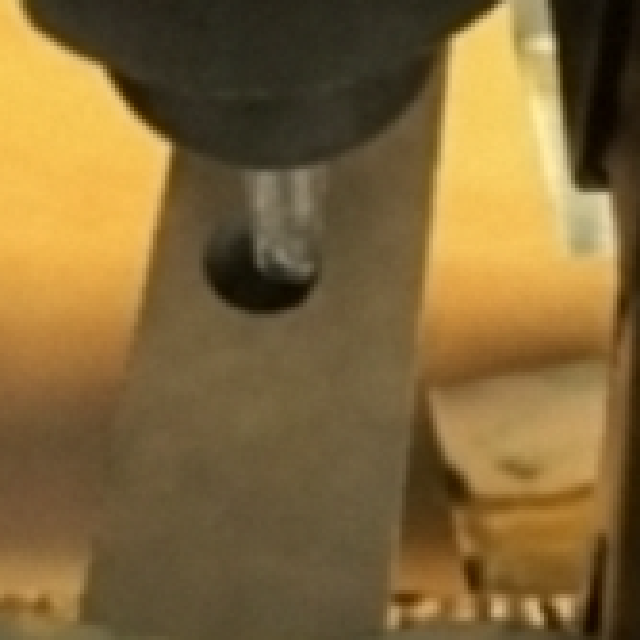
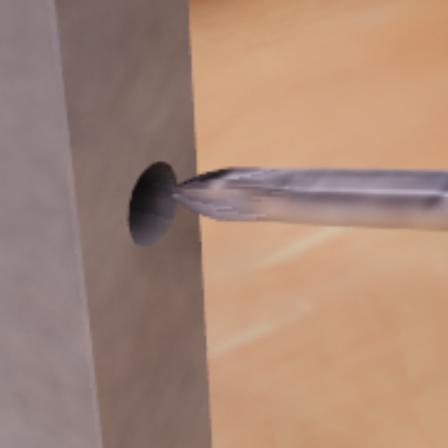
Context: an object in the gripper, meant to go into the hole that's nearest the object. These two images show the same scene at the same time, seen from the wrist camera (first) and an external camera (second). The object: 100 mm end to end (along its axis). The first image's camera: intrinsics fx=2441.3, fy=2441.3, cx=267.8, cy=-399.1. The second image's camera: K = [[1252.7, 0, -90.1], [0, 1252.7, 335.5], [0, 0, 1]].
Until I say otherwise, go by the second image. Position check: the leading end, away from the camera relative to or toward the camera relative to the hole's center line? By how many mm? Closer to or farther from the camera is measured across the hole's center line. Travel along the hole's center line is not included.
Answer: 4 mm toward

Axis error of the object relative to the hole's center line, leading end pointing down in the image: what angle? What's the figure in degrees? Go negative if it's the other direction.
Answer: +8

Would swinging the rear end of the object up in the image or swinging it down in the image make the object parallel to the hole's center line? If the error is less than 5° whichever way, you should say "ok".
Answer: down
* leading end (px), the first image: (290, 274)
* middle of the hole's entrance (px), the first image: (262, 259)
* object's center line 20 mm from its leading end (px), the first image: (285, 163)
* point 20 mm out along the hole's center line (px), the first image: (277, 125)
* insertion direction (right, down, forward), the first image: [-0.06, 0.71, 0.70]
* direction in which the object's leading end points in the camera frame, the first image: [0.03, 0.62, 0.78]
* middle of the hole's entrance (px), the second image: (153, 205)
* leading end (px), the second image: (175, 192)
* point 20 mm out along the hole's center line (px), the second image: (314, 240)
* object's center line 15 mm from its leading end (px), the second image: (304, 197)
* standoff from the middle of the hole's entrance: 5 mm
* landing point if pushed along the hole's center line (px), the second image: (137, 184)
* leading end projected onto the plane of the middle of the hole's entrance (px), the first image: (286, 304)

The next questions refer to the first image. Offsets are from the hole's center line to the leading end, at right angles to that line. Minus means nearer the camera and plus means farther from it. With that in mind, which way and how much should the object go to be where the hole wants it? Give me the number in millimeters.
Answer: +4 mm

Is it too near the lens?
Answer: Yes
